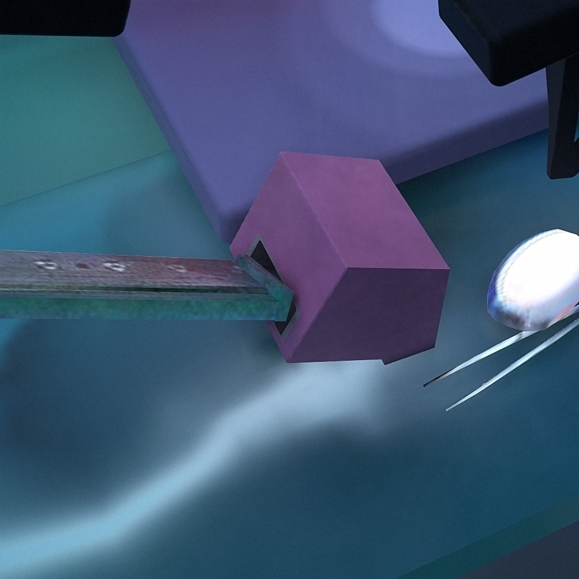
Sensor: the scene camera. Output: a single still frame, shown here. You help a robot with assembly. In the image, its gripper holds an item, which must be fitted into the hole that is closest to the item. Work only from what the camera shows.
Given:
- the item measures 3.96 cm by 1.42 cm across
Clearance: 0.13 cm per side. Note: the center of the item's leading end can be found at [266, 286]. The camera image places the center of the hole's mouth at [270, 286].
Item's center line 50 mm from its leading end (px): [165, 283]
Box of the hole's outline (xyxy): [245, 239, 297, 335]
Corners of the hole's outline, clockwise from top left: [259, 239], [297, 309], [280, 335], [245, 265]
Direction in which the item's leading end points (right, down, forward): [0.81, 0.02, 0.58]
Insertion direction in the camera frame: [0.83, 0.00, 0.56]
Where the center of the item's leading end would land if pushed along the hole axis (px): [270, 286]
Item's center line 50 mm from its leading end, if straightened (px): [164, 286]
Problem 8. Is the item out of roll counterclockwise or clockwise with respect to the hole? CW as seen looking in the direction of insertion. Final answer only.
Counterclockwise
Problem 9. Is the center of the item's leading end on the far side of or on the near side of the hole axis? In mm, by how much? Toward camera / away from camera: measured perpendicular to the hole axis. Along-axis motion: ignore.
0 mm
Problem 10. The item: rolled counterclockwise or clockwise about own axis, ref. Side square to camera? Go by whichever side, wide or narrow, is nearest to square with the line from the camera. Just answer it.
Clockwise
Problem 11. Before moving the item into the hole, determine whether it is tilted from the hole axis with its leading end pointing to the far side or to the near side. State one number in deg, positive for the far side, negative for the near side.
1
